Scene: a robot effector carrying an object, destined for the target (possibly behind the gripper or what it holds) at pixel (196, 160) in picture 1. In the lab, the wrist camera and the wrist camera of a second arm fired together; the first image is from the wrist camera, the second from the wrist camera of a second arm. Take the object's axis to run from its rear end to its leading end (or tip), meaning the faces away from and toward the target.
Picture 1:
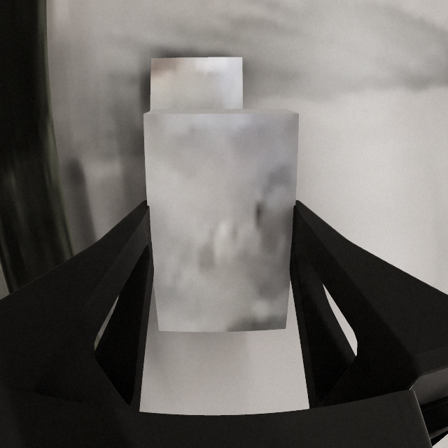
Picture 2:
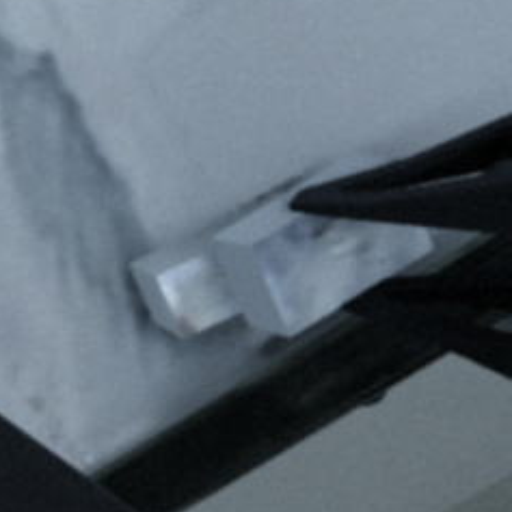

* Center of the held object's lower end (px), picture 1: [220, 217]
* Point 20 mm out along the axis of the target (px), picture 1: [191, 165]
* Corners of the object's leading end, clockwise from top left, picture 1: [153, 109], [287, 109], [278, 302], [164, 303]
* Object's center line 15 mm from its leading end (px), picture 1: [221, 235]
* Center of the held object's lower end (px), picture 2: [298, 239]
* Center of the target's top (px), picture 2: [248, 270]
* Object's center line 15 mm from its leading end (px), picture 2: [337, 246]
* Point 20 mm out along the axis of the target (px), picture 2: [289, 286]
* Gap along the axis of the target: 7.7 mm
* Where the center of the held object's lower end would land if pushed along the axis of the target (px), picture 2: [282, 234]
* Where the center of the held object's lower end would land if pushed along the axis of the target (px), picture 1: [221, 212]
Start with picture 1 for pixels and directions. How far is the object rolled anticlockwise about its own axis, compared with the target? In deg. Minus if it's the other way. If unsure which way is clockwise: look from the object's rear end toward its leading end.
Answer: 0
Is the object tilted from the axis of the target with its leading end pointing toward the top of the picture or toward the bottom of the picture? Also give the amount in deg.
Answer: Up, 9°
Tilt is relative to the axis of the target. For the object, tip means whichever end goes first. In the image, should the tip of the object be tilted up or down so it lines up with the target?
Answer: down
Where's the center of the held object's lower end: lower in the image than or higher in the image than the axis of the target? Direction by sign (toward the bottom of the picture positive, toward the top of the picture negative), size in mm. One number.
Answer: 19.8
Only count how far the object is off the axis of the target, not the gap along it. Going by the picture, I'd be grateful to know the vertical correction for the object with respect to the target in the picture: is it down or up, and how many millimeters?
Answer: Up, 19.8 mm
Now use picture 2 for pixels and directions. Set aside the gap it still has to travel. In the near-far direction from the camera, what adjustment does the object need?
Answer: Move it nearer the camera.
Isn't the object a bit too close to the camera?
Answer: No
